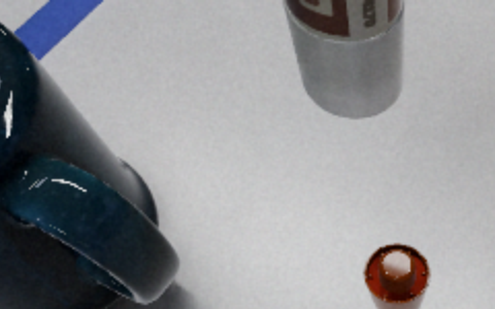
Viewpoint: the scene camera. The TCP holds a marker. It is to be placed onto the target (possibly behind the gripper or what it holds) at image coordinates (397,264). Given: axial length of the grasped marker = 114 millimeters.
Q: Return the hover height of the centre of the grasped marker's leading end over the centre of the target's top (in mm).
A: 57 mm
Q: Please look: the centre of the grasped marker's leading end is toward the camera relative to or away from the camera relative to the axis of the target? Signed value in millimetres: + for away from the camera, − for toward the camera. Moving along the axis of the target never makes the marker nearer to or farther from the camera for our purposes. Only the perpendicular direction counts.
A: 10
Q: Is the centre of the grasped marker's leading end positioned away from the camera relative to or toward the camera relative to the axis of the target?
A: away
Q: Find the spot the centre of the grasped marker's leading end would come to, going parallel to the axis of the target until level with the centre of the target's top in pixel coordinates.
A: (372, 234)
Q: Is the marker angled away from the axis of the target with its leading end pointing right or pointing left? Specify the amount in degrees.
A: 0°
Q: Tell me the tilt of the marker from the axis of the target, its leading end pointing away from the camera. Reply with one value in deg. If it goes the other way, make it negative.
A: 2
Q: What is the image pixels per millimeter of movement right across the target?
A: 3.6
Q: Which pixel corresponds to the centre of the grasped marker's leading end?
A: (353, 77)
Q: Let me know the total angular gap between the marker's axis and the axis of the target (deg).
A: 2°
